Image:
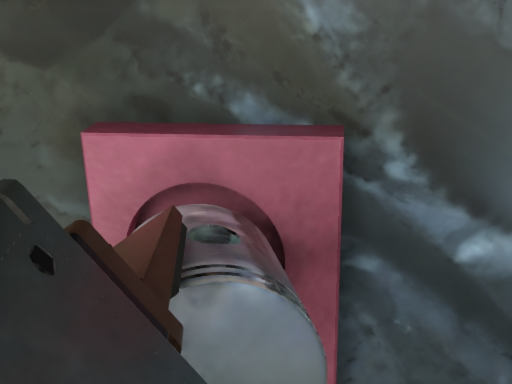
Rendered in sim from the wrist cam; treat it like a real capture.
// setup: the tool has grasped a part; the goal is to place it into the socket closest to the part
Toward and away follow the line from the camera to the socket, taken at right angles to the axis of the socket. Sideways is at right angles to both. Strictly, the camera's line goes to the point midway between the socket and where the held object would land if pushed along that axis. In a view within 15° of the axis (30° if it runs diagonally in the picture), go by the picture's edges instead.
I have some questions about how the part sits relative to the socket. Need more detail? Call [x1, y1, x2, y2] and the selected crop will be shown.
[70, 84, 370, 384]
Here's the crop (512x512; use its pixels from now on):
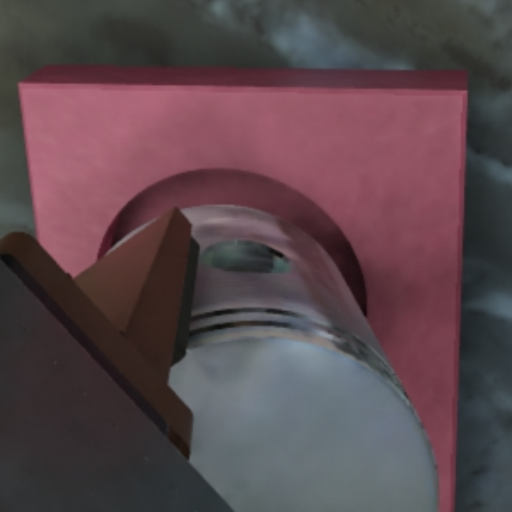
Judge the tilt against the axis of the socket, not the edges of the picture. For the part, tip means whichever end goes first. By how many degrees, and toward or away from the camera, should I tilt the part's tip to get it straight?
12 degrees, toward the camera.
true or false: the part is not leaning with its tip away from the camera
false
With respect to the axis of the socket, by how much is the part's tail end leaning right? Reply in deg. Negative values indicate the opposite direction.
14
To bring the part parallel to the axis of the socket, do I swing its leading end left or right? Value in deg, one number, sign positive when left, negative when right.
-14
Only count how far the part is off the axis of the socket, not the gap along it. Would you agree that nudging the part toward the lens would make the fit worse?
No
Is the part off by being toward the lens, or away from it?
Away from the lens, 4.2 mm.
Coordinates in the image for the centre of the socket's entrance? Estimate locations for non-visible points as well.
[228, 299]
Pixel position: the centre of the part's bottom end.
[215, 340]
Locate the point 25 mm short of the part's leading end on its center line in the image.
[226, 399]
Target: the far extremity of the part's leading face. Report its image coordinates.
[166, 462]
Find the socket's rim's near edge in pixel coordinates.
[282, 182]
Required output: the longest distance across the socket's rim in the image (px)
278
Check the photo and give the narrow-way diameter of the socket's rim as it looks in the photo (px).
243
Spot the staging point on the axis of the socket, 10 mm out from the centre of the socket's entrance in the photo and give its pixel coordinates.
[217, 322]
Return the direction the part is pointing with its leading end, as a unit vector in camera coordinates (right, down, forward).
[-0.17, -0.27, 0.95]
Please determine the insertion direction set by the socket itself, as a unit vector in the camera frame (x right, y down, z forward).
[0.13, -0.35, 0.93]
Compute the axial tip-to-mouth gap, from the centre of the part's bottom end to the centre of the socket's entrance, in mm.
9.8
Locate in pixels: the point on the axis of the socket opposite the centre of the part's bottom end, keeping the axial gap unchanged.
[218, 321]
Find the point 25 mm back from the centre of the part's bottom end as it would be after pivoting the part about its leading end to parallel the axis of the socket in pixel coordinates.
[184, 410]
